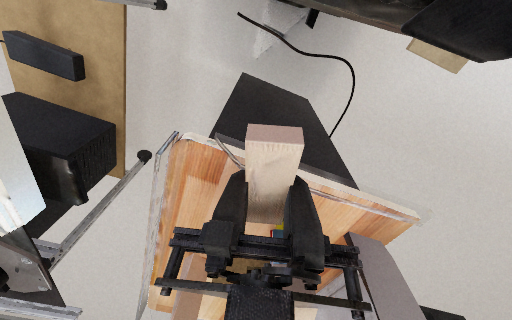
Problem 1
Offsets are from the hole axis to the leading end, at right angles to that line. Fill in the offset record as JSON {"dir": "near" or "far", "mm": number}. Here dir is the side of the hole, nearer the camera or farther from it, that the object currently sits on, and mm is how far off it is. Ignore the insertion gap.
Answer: {"dir": "far", "mm": 21.9}
